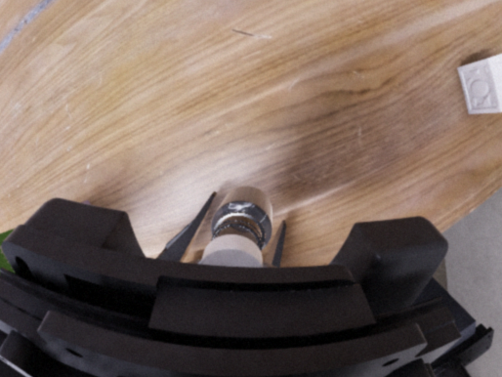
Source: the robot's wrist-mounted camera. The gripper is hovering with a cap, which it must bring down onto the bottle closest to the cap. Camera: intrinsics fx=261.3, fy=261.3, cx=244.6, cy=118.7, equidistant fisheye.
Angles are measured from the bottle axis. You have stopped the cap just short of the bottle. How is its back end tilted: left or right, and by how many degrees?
Right, 5.4°
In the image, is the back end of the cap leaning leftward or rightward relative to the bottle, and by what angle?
Rightward, 5.4°
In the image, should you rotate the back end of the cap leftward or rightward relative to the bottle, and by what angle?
Leftward, 5.4°
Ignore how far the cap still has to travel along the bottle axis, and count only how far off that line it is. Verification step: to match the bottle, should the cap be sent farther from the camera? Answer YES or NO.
NO
